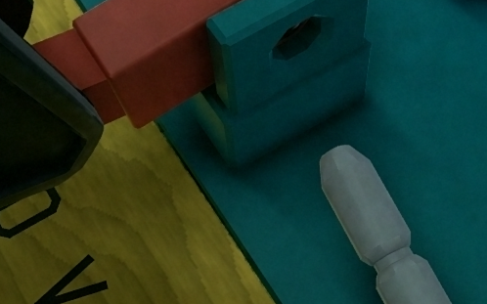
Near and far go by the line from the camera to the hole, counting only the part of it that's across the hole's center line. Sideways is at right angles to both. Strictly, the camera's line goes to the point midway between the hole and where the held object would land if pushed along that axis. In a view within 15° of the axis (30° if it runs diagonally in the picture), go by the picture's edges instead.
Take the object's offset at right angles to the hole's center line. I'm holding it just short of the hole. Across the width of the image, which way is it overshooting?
To the left.

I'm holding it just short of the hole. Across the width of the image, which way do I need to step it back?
To the right.

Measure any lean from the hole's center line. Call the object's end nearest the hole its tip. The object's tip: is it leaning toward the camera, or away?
toward

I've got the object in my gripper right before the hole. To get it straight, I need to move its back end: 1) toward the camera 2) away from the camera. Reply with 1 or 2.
1

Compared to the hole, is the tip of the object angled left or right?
Right.

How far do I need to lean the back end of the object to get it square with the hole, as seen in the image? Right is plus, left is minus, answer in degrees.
7°

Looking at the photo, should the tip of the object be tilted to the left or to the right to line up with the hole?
To the left.
